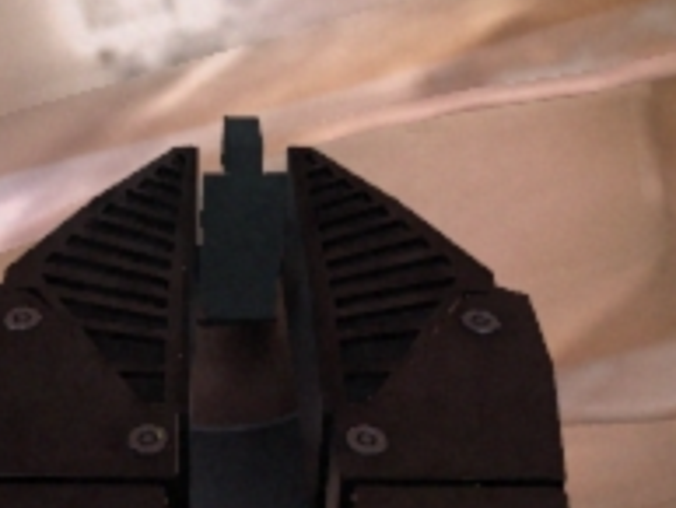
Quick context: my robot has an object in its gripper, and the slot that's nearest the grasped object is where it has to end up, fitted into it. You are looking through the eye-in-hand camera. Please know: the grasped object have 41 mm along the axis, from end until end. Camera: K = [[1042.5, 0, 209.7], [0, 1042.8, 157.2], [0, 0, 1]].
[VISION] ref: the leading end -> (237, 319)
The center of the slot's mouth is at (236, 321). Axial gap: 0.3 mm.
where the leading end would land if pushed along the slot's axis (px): (237, 320)
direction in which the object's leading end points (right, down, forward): [-0.02, 0.85, 0.52]
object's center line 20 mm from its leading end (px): (241, 229)
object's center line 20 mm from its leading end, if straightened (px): (221, 229)
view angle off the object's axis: 50°
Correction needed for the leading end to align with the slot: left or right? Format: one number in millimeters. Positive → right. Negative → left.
0
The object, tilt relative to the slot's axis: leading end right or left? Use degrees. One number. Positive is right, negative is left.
-10
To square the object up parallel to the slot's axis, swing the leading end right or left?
right
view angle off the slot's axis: 51°
